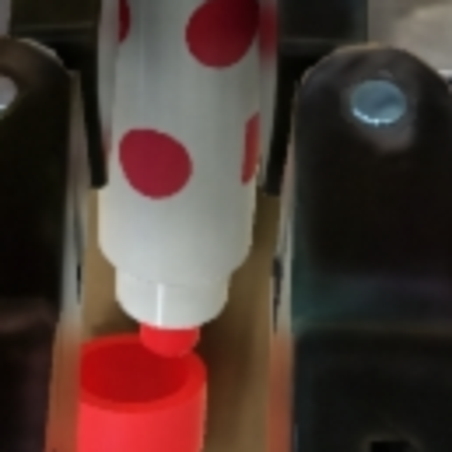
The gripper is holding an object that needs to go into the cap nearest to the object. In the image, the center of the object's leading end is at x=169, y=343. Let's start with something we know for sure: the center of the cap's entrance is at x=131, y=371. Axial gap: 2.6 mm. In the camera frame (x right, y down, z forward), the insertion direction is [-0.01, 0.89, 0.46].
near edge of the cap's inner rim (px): x=130, y=403
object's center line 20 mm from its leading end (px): x=176, y=204
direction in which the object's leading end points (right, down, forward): [-0.02, 0.80, 0.61]
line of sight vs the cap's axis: 58 deg
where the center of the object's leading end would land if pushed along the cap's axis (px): x=168, y=362

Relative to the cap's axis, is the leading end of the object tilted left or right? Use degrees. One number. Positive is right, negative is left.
-1

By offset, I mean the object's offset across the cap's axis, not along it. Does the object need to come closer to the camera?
Yes.

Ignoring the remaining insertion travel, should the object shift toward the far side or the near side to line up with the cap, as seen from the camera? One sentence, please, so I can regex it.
It should shift toward the near side.

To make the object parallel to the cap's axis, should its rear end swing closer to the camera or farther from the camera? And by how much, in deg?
10 deg farther
